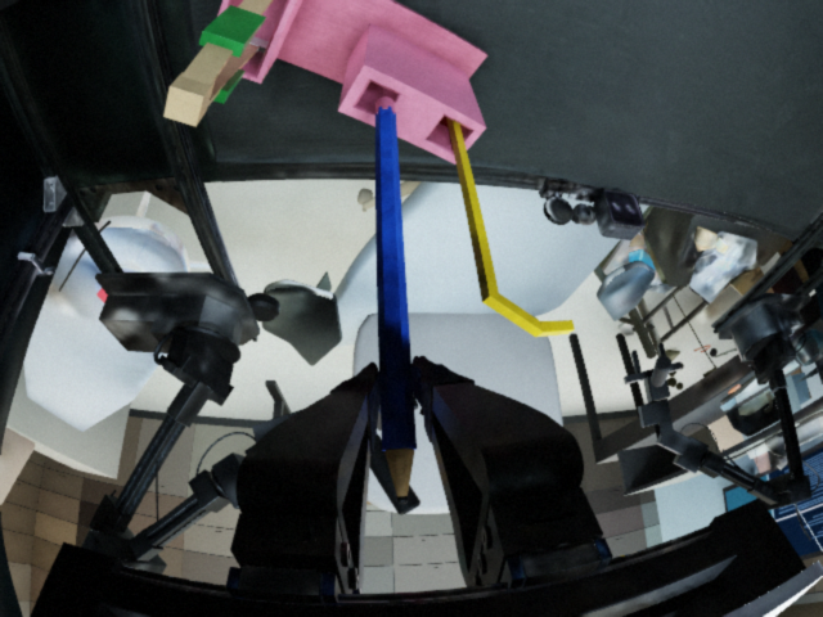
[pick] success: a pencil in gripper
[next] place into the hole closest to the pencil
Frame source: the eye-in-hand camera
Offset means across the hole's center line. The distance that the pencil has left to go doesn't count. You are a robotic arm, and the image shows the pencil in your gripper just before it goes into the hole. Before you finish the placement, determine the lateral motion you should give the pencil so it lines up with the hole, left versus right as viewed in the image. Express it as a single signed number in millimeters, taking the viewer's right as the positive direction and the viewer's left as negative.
-4.9 mm

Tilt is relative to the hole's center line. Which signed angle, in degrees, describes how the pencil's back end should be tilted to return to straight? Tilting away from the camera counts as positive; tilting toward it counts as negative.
-6.5°

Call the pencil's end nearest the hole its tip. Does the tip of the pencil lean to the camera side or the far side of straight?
It leans to the camera side, by 6.5°.
